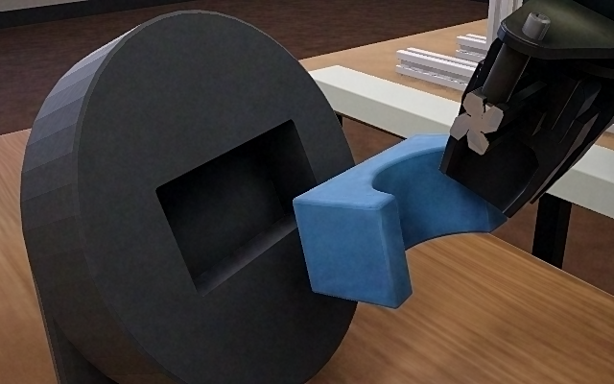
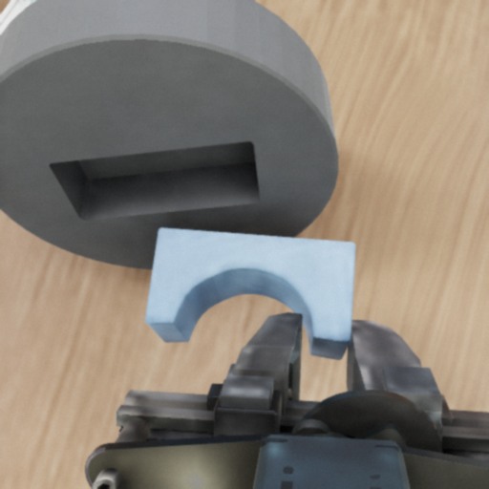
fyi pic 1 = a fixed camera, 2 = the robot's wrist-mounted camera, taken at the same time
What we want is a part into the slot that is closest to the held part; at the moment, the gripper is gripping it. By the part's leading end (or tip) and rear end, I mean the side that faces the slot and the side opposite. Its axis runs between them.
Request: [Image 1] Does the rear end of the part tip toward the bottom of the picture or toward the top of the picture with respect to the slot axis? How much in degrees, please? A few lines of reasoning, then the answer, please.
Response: Leading end at [367, 207]
30 mm back along its center line: [446, 212]
If it were straight, that would be at [450, 188]
The difference has a component of 21.4 px toward the bottom of the picture
At about 3.47 px/mm, that's 21.4 / 3.47 = 6.2 mm
Its rear end leans asin(6.2 / 30) = 12° that way, so its leading end points toward the top of the picture
Answer: down, 12°

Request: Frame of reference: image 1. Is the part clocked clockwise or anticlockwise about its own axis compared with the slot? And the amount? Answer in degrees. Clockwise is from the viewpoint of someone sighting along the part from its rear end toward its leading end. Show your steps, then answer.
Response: Across its leading end, its midline runs from [357, 163] to [376, 248]
Matched to the slot, that would run from [356, 164] to [377, 248]
So it's rolled about 2° clockwise
Answer: clockwise, 2°

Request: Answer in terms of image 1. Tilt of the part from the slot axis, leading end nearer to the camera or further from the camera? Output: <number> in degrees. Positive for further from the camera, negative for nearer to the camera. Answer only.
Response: 8

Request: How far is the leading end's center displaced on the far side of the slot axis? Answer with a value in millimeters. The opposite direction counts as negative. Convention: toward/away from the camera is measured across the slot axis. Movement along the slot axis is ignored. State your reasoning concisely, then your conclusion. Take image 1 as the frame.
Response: Image 1: leading end at [367, 207], slot at [251, 198]
Image 2: leading end at [257, 250], slot at [159, 184]
Let g be the gap along the axis, d the offset away from image 1's camera, and s the offset downward in image 1
s ≈ 10.8 mm
In image 1 it looks 34.9 mm out along the axis: 0.72 g + 0.69 d - 0.03 s = 34.9
In image 2 it looks 33.4 mm across the axis (right is positive): 1.0 d + 0.05 s = 33.4
Solving: g = 17.4 mm, d = 32.9 mm
Answer: 32.9

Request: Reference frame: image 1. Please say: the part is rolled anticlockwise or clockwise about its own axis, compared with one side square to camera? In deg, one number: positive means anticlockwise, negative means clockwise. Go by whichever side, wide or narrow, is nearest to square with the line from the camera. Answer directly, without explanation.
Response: 24
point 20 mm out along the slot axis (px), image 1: [301, 185]
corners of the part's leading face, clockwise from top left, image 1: [286, 201], [415, 133], [431, 212], [311, 293]
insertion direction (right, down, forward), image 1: [-0.75, 0.19, 0.63]
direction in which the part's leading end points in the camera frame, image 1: [-0.70, -0.03, 0.72]
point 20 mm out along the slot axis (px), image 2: [156, 235]
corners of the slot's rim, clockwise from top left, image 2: [44, 164], [252, 141], [263, 202], [82, 220]
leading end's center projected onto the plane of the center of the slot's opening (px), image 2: [255, 208]
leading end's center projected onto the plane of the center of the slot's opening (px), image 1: [325, 216]
